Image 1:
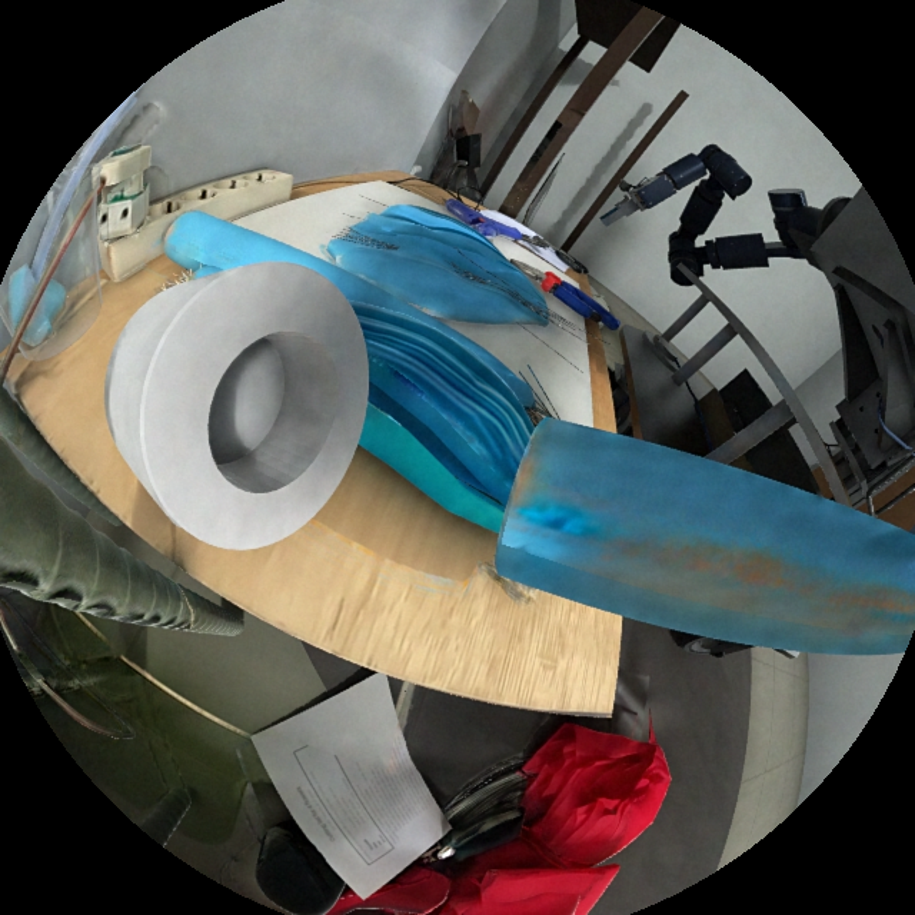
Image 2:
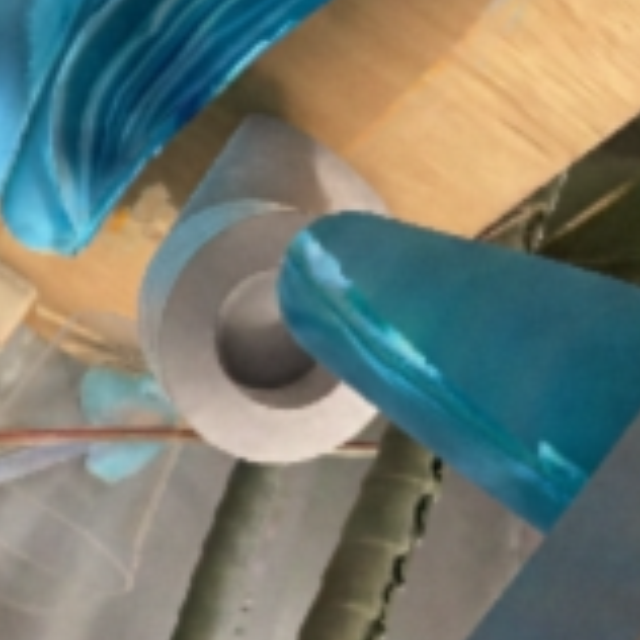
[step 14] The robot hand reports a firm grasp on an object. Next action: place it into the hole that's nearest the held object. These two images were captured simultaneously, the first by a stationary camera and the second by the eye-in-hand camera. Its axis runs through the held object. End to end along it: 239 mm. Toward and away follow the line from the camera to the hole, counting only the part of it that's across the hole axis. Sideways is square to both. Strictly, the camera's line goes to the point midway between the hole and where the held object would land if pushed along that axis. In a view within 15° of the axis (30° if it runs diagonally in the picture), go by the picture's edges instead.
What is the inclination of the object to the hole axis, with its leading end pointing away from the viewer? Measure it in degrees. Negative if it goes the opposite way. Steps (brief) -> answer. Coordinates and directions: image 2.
If it were straight, the object would be seen about 20° from end-on
It's seen about 20° from end-on
Its tail end leans 20 - 20 = 0°
Answer: 0
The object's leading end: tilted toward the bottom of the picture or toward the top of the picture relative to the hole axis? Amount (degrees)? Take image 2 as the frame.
up, 1°
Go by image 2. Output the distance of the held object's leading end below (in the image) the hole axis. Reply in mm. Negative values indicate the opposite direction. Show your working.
Leading end at x=354, y=290, hole at x=286, y=339
Gap along the axis ≈ 55.1 mm
Pushed straight in, it lands at x=290, y=262
Its miss has a component of 69.6 px toward the top of the picture
Scale that way ≈ 3.67 px/mm
Offset = 69.6 / 3.67 = 19.0 mm
Answer: -19.0
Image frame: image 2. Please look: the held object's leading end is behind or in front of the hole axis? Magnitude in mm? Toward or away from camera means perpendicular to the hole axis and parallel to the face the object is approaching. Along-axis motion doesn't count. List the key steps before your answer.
Image 2: leading end at x=354, y=290, hole at x=286, y=339
Image 1: leading end at x=521, y=494, hole at x=281, y=413
Let g be the gap along the axis, d the offset away from image 2's camera, and s the offset downward in image 2
s ≈ -19.0 mm
In image 2 it looks 6.4 mm out along the axis: 0.32 g + 0.94 d + 0.09 s = 6.4
In image 1 it looks 52.0 mm out along the axis: 0.65 g - 0.4 d - 0.64 s = 52.0
Solving: g = 55.1 mm, d = -10.1 mm
Answer: in front, 10.1 mm
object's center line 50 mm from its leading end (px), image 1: x=722, y=548
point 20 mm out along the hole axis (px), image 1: x=342, y=431
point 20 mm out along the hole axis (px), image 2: x=306, y=353
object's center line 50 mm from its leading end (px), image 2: x=435, y=331
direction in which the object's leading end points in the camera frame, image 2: [-0.46, -0.21, 0.86]
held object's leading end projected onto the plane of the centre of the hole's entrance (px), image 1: x=333, y=435
